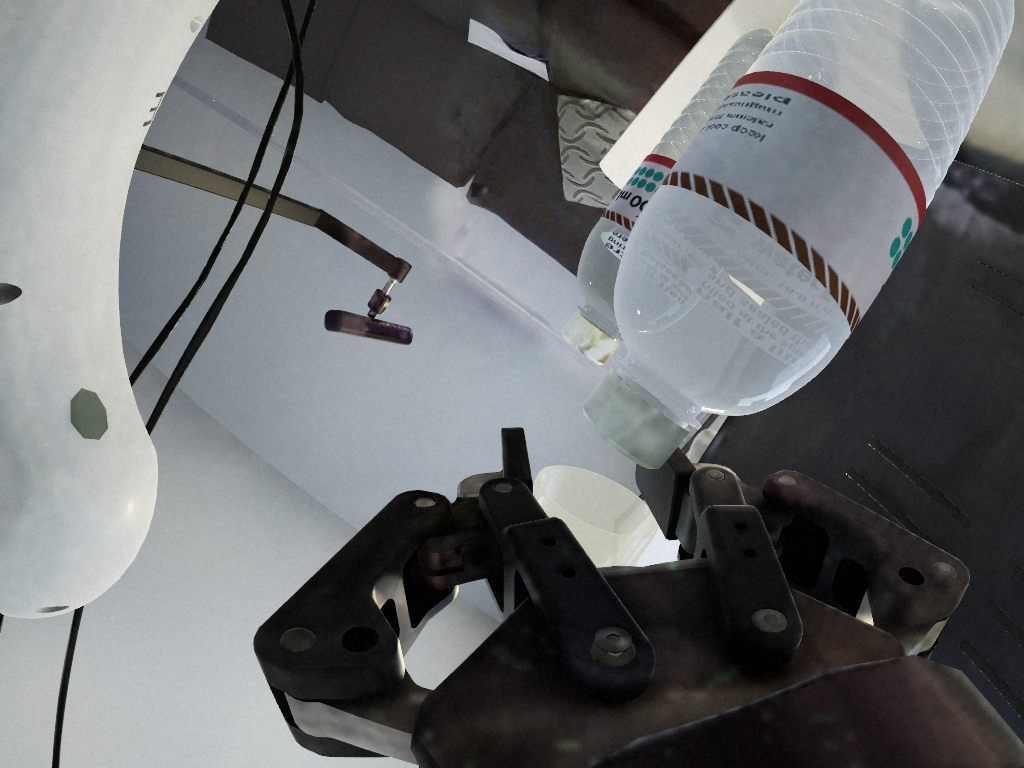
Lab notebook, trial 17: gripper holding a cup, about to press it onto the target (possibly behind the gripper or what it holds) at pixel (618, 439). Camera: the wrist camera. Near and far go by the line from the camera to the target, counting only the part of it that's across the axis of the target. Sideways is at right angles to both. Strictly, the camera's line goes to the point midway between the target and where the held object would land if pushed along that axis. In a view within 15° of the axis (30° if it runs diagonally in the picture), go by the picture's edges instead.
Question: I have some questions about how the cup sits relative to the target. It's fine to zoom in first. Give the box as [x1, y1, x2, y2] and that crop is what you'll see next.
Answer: [490, 350, 740, 600]
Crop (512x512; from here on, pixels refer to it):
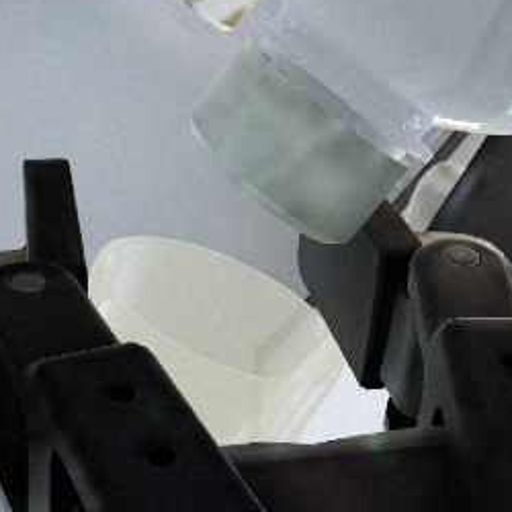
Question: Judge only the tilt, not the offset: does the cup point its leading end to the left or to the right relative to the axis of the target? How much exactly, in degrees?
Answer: Left, 14 degrees
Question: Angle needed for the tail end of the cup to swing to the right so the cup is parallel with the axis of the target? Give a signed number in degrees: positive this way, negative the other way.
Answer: -14
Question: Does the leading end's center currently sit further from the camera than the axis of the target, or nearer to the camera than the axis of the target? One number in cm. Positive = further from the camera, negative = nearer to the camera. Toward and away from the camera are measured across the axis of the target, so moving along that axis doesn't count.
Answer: 0.93
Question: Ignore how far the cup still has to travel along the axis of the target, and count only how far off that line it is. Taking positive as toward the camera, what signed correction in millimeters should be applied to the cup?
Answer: +9.3 mm
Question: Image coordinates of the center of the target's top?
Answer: x=264, y=183
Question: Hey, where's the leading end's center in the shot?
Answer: x=223, y=304
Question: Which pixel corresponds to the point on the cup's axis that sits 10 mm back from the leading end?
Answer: x=195, y=360
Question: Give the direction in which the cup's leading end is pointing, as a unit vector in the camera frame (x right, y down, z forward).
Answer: [0.35, -0.90, -0.26]
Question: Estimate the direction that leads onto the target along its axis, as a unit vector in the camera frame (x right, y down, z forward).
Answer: [0.58, -0.78, -0.23]
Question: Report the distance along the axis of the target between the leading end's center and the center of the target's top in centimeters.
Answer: 1.91 cm
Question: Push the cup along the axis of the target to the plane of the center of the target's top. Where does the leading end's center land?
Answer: x=308, y=204
